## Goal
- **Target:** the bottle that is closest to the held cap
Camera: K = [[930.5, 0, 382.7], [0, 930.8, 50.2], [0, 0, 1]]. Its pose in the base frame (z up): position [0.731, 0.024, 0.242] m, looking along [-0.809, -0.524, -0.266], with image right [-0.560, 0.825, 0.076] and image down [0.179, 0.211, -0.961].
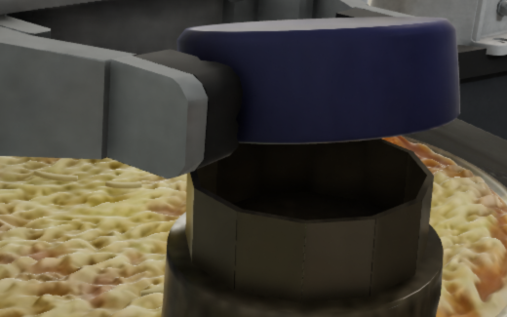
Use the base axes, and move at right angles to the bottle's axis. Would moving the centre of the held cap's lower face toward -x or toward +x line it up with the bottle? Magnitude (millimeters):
+x, 2 mm
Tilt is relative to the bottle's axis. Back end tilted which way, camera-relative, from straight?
Away from the camera.
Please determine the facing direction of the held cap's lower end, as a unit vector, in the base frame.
[0.10, 0.20, -0.97]
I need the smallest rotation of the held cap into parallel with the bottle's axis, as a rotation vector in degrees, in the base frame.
[-12, 6, 0]
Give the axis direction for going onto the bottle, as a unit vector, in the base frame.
[0.00, 0.00, -1.00]
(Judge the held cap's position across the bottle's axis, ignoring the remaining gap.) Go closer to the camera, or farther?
Closer.
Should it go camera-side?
Yes.
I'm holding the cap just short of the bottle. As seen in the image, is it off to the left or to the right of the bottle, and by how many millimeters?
To the right, 1 mm
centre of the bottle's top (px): [311, 168]
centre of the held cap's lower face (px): [321, 120]
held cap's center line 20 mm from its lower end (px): [317, 23]
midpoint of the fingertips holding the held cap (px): [333, 88]
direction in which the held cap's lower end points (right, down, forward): [0.03, 1.00, 0.07]
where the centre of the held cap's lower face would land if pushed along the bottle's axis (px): [318, 165]
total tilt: 12.9°
